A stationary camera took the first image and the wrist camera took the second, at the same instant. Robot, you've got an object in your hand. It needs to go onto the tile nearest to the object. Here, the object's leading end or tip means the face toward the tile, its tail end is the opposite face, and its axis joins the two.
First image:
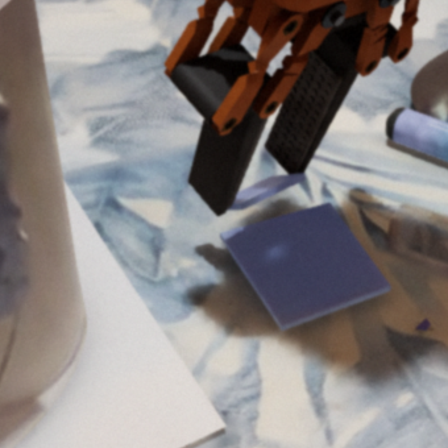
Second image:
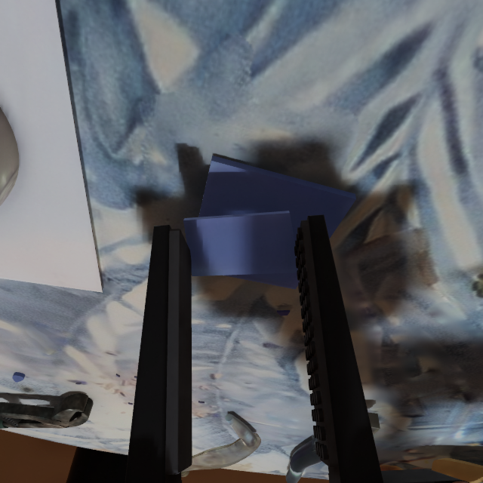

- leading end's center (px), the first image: (260, 194)
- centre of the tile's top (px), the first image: (306, 258)
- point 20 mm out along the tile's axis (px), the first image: (306, 224)
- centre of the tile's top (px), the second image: (262, 235)
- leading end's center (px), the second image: (242, 244)
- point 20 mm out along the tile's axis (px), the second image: (261, 274)
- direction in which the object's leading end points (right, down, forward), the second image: [0.01, -0.30, 0.95]
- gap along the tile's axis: 0.0251 m
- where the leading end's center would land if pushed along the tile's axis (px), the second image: (246, 193)
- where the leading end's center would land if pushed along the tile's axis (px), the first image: (261, 237)

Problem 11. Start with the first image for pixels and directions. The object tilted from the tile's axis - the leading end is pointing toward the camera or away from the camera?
toward

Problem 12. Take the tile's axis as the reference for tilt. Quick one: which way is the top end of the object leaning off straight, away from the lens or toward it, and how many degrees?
Away from the lens, 26°

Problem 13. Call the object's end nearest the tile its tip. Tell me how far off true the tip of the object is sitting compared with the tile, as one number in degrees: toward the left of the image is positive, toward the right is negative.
-17°

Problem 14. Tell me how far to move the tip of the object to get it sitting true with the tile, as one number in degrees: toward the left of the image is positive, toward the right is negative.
17°

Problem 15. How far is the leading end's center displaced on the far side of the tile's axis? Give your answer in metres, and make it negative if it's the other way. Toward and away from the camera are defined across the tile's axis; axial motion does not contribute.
0.0133

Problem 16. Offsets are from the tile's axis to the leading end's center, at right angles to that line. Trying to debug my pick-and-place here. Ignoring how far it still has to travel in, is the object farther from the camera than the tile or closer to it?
Farther

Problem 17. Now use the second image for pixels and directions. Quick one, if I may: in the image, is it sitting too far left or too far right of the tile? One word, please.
left
